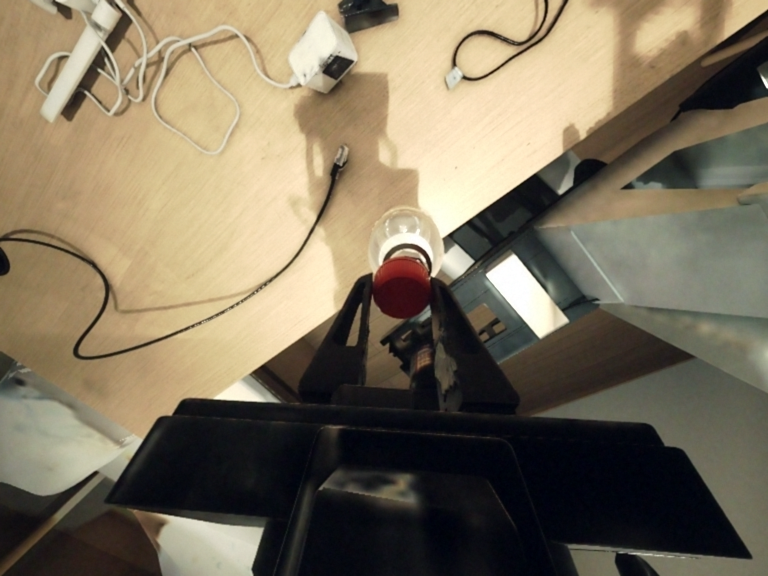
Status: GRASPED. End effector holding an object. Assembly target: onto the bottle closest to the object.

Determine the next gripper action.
Tilt the object's tail end 11° towards the camera, pivoting on its leading end. Move the object 3.7 mm right. Then guide it straight on.
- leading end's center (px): (401, 280)
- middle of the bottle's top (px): (407, 276)
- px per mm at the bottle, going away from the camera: 1.6
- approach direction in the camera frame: [0.07, -0.38, 0.92]
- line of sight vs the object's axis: 32°
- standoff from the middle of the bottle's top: 6.6 mm
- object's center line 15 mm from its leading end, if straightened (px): (401, 291)
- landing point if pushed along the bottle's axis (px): (401, 277)
